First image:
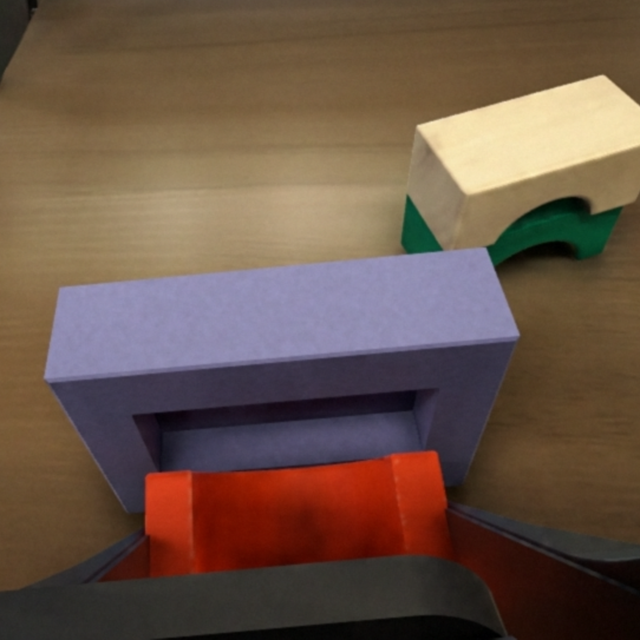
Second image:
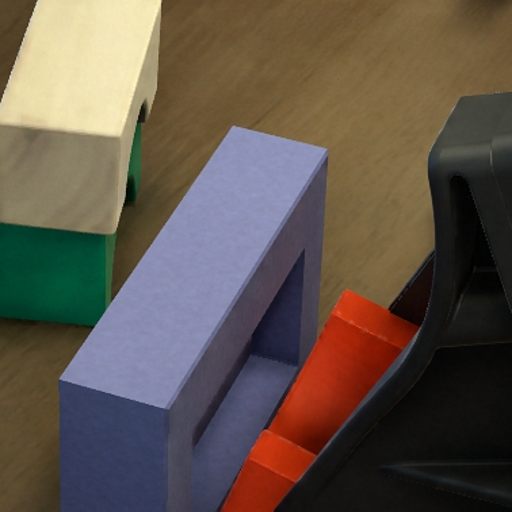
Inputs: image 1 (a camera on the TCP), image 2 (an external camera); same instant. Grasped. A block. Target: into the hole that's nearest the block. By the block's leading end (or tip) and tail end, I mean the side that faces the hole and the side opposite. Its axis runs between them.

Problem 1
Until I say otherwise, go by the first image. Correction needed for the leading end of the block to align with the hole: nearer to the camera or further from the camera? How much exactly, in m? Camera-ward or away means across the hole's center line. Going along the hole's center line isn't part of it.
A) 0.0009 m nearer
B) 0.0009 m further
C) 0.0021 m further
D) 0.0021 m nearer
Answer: D
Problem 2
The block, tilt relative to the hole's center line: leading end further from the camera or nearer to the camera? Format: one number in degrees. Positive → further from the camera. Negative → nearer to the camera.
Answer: -17
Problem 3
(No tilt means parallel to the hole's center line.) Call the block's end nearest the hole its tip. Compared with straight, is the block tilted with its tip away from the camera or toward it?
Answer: It's tilted with its tip toward the camera.
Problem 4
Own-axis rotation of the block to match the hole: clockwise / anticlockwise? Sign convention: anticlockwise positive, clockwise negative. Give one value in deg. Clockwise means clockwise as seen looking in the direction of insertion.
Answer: +1
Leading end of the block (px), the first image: (290, 466)
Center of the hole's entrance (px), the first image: (288, 436)
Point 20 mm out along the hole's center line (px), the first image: (297, 530)
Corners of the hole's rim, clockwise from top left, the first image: (131, 414), (440, 387), (423, 454), (160, 476)
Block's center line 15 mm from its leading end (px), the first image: (296, 542)
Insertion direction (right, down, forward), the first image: [-0.05, -0.71, 0.70]
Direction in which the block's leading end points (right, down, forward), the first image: [-0.06, -0.89, 0.46]
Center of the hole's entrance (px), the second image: (248, 398)
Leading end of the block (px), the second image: (275, 413)
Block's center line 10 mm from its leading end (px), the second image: (317, 436)
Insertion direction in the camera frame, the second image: [-0.93, -0.24, 0.27]
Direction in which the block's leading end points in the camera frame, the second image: [-0.88, -0.47, 0.09]
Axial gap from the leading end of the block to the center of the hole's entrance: 0.0060 m
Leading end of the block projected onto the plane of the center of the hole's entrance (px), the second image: (248, 406)
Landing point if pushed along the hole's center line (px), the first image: (287, 440)
